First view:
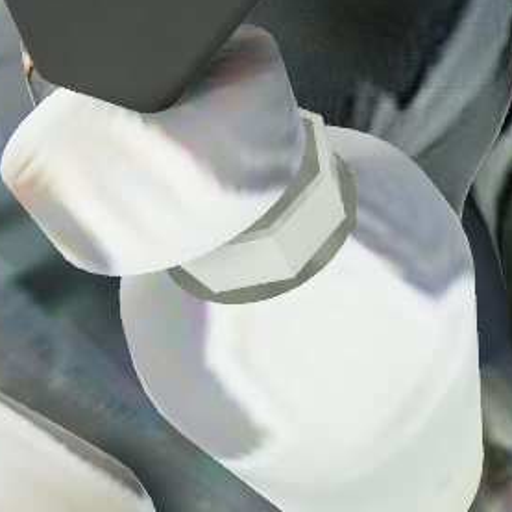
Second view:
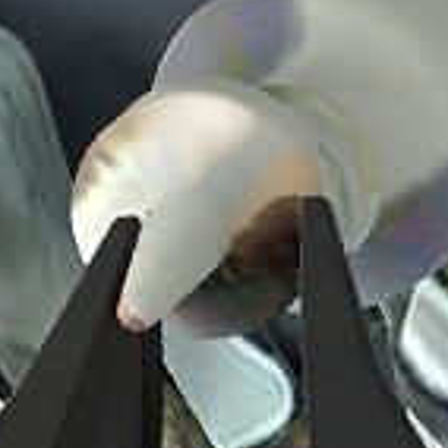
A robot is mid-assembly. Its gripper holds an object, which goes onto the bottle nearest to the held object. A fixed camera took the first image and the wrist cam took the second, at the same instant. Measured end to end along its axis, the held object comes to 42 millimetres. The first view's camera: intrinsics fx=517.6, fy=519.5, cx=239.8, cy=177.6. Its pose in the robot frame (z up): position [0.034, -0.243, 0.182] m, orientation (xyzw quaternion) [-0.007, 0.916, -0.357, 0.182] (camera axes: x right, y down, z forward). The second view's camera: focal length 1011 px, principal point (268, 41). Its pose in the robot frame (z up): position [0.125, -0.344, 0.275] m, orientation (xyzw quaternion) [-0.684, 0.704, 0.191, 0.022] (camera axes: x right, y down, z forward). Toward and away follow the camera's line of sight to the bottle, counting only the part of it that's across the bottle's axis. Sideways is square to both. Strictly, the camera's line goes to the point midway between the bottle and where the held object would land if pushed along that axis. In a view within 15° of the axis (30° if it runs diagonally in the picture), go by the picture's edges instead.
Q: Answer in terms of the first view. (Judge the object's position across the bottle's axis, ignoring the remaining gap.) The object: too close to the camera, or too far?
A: Too close

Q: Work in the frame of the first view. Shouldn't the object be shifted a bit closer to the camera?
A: No

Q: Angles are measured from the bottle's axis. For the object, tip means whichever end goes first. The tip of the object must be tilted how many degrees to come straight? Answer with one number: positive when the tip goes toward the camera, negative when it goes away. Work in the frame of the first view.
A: -7°
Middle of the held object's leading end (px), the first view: (178, 173)
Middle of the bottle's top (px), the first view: (230, 166)
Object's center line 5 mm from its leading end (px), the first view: (163, 145)
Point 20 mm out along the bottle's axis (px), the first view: (176, 58)
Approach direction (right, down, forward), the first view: [0.33, 0.66, 0.68]
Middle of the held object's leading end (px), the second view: (213, 190)
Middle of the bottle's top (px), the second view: (262, 206)
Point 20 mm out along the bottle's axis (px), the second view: (220, 261)
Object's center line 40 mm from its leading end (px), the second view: (138, 309)
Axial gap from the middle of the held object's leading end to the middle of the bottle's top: 5.8 mm
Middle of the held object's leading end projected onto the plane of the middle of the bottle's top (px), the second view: (225, 177)
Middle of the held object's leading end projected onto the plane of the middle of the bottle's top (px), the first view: (194, 199)

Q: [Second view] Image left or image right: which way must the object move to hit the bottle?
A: Image right

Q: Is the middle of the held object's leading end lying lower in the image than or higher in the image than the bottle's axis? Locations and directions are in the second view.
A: Higher

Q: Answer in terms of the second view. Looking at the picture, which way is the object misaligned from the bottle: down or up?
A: Up
